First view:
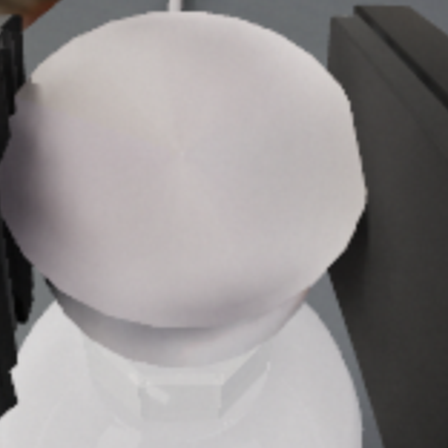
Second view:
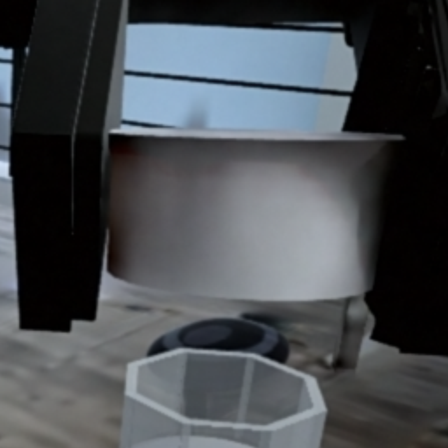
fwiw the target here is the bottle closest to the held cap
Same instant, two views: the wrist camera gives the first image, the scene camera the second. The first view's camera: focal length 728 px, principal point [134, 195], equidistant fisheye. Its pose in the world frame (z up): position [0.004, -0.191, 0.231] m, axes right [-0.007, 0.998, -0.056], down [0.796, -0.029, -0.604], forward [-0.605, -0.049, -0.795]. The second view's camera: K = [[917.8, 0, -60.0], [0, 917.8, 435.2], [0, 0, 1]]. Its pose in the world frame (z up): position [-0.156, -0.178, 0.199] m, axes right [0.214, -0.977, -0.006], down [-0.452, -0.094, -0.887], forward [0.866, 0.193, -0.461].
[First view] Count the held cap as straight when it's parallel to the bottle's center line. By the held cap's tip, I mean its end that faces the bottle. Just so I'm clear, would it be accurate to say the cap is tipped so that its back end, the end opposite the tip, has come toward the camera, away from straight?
Yes

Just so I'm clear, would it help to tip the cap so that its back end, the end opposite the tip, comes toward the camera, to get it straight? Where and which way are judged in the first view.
No

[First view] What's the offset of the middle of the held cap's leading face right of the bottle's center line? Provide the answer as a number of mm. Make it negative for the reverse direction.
0

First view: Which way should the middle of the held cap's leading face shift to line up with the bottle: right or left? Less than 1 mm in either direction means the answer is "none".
none
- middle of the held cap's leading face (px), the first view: [180, 230]
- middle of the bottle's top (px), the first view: [177, 296]
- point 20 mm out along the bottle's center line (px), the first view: [176, 202]
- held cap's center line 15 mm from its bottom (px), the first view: [181, 156]
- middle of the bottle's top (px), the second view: [221, 385]
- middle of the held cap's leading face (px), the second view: [235, 274]
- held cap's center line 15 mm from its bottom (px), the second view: [250, 147]
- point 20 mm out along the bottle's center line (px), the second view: [244, 234]
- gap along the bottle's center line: 15 mm
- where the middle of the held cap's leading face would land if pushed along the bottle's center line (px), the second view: [218, 385]
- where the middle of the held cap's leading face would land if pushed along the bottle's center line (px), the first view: [180, 296]
